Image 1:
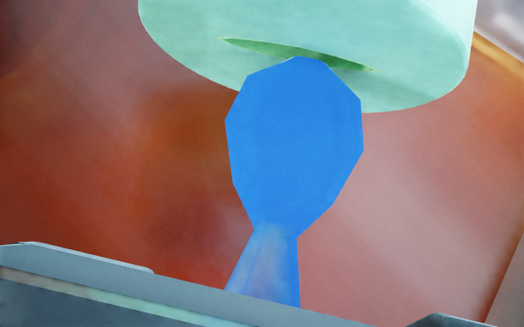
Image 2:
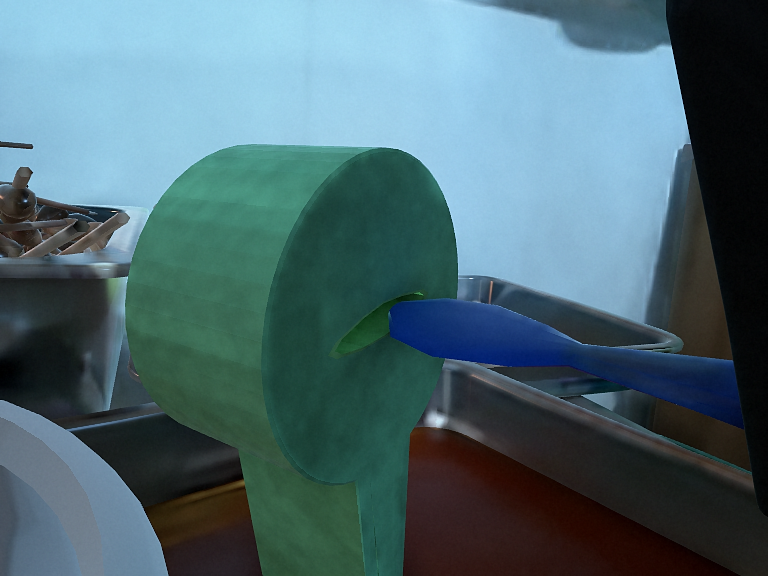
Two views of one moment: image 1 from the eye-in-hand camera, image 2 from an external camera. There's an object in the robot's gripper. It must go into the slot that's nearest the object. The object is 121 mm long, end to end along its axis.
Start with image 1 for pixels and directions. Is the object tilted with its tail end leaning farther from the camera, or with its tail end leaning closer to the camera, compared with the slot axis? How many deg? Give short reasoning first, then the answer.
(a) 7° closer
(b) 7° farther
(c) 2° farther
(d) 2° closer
If it were straight, the object would be seen about 67° from end-on
It's seen about 69° from end-on
Its tail end leans 69 - 67 = 2° farther from the camera, so its leading end points closer to the camera
Answer: c
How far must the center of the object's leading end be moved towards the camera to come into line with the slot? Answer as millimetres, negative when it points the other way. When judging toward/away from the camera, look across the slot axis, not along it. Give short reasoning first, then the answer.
Image 1: leading end at (309, 60), slot at (297, 54)
Image 2: leading end at (397, 309), slot at (384, 319)
Let g be the gap along the axis, d the offset away from image 1's camera, and s the offset to the right in image 1
s ≈ 3.2 mm
In image 1 it looks 0.8 mm out along the axis: 0.91 g + 0.4 d = 0.8
In image 2 it looks -3.0 mm across the axis (down is positive): 0.89 d - 0.46 s = -3.0
Solving: g = 1.6 mm, d = -1.7 mm
Answer: -1.7
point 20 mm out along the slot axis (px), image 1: (281, 130)
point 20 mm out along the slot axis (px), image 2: (459, 335)
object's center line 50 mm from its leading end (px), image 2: (610, 362)
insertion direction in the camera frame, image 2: [-0.83, -0.15, 0.53]
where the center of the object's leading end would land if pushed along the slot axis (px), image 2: (391, 308)
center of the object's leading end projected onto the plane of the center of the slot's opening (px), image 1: (311, 53)
